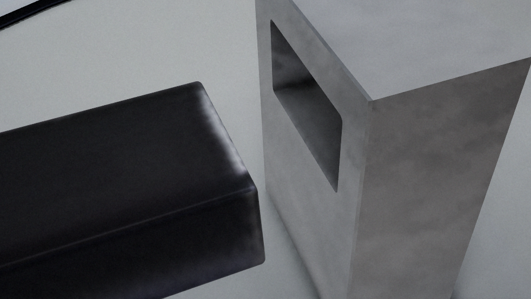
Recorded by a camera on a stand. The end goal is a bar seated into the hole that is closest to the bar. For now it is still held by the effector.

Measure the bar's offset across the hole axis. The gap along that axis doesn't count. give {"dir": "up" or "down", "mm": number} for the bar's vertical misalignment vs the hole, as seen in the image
{"dir": "down", "mm": 9.9}

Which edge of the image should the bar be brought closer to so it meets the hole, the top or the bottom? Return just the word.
top

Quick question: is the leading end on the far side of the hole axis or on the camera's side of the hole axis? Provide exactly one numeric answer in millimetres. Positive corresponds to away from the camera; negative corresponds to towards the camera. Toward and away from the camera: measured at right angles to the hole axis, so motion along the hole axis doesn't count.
-9.9

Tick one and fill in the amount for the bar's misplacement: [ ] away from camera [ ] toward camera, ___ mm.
Toward camera, 9.9 mm

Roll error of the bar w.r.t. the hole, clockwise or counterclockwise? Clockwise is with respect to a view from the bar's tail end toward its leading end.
counterclockwise

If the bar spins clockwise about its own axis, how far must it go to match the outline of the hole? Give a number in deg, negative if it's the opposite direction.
4
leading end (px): (232, 165)
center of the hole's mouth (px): (302, 102)
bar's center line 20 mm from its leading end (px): (143, 192)
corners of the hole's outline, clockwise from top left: (270, 17), (342, 118), (337, 195), (272, 90)

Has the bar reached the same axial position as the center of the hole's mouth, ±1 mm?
no
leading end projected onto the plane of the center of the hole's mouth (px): (325, 138)
